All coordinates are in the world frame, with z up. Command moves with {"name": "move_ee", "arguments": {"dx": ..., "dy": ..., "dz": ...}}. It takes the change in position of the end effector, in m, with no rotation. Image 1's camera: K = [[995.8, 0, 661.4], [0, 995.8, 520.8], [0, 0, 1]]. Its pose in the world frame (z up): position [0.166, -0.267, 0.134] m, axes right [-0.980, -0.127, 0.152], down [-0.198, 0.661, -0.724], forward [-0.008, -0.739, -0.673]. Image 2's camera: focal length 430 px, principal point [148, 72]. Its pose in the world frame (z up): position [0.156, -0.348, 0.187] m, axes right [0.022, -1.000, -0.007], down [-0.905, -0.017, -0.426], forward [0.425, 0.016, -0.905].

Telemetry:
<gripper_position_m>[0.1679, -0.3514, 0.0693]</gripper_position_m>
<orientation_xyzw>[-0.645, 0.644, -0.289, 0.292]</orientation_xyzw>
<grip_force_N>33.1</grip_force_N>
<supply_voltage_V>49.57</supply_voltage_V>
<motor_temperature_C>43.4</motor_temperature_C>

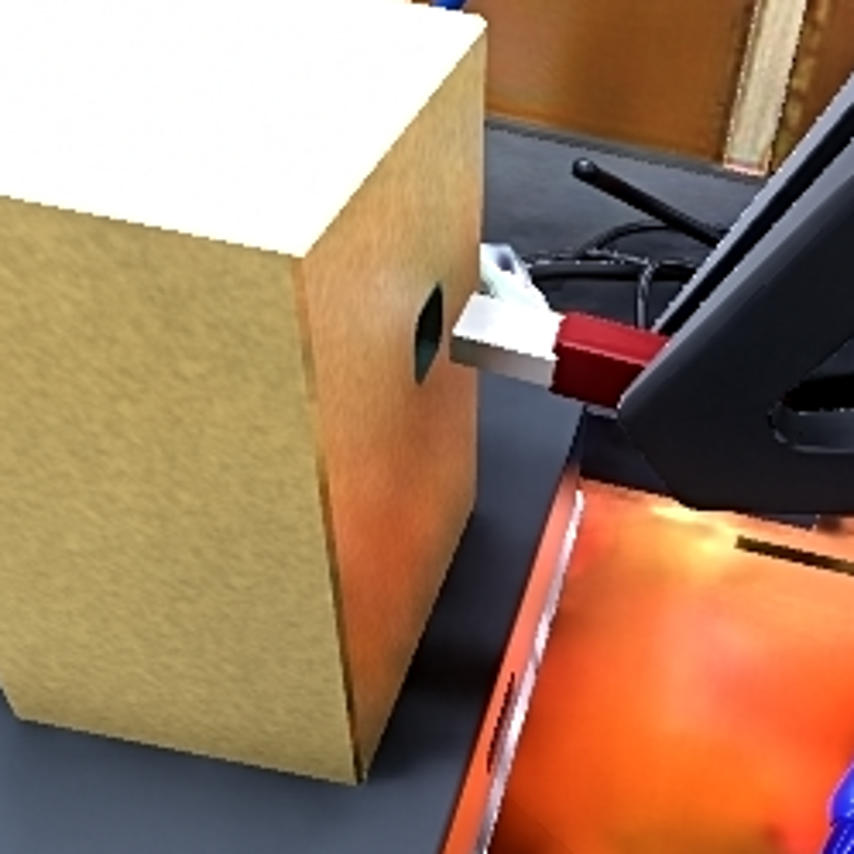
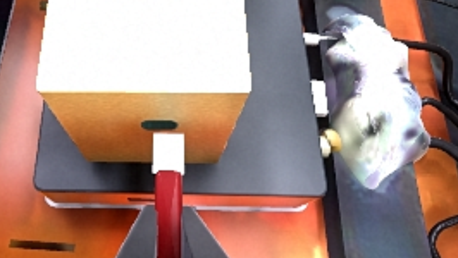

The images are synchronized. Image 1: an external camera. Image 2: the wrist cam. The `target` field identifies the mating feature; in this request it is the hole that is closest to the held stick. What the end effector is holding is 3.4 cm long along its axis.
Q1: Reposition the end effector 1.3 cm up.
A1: {"name": "move_ee", "arguments": {"dx": 0.0000, "dy": 0.0000, "dz": 0.0130}}
